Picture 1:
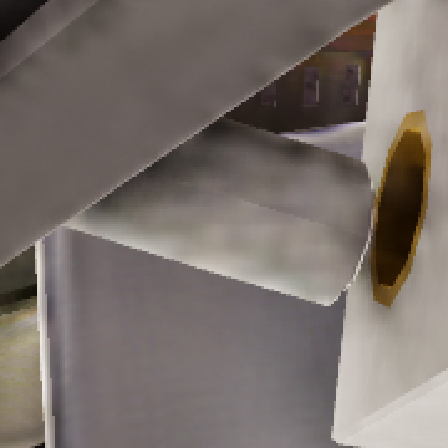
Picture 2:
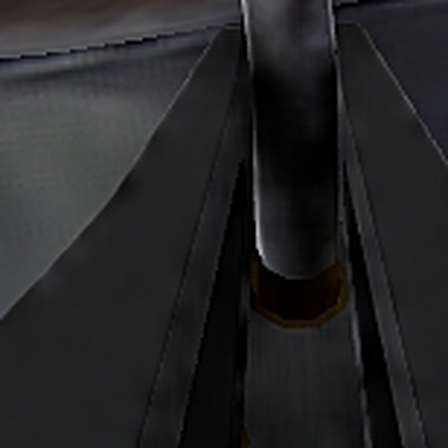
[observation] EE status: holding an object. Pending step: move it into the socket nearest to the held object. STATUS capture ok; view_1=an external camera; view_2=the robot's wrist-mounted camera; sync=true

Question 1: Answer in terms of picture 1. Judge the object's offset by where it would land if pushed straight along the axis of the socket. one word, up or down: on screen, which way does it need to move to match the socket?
up
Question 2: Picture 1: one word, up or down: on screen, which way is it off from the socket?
down
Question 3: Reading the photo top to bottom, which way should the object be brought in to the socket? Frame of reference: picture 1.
Toward the top
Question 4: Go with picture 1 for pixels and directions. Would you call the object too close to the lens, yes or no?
No
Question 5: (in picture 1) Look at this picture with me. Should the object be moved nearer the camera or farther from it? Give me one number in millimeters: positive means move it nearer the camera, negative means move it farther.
+2.1 mm
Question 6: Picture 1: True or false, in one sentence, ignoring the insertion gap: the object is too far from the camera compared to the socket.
True, it is too far from the camera.
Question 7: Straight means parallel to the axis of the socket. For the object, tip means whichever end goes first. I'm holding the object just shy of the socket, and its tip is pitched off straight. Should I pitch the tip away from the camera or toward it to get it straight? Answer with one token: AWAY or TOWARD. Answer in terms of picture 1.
TOWARD
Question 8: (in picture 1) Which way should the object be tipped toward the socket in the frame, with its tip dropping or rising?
rising
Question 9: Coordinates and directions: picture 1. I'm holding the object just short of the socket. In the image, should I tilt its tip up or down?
Up
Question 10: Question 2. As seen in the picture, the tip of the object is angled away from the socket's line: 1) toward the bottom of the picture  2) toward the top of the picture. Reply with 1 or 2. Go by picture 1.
1
